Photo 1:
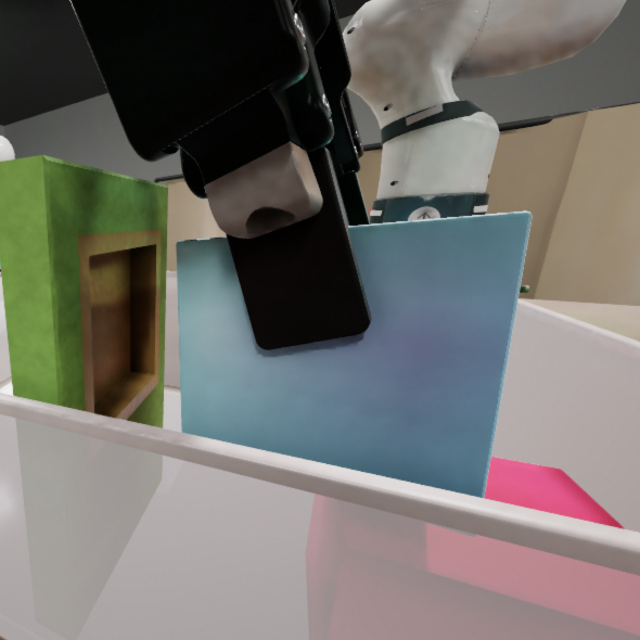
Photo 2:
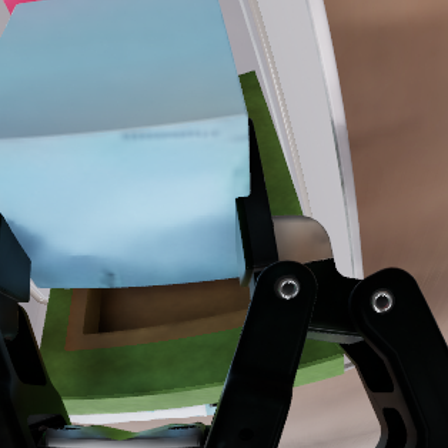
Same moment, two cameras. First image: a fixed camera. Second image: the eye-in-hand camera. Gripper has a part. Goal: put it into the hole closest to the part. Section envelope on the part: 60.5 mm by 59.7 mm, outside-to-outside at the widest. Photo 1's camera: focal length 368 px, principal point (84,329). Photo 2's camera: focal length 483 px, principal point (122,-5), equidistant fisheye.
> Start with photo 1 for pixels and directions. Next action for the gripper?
Swing the part's rear end 11 degrees away from the viewer, pivoting on its leading end. Shift the part 3.5 mm toward the bottom of the picture and 2.5 mm away from the viewer. Then slide it straight in.
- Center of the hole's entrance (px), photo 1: (129,330)
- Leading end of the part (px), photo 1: (217,329)
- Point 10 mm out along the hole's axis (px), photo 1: (154,332)
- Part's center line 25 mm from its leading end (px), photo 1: (301,335)
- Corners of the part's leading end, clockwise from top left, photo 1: (174,241), (245,235), (243,384), (180,450)
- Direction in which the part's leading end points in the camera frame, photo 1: [-0.77, -0.08, 0.63]
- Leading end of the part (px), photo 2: (142,204)
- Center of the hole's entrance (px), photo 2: (168,251)
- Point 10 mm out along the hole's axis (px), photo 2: (159,236)
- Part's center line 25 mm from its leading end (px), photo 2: (128,150)
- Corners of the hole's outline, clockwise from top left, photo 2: (97,207), (238,173), (264,304), (82,334)
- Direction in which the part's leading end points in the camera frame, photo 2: [0.18, 0.88, 0.44]
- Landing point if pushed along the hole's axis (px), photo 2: (172,259)
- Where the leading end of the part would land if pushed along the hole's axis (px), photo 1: (128,321)
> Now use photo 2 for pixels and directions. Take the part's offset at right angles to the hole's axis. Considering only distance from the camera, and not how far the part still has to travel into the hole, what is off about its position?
It is too close to the camera
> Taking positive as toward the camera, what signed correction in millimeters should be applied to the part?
-4.2 mm
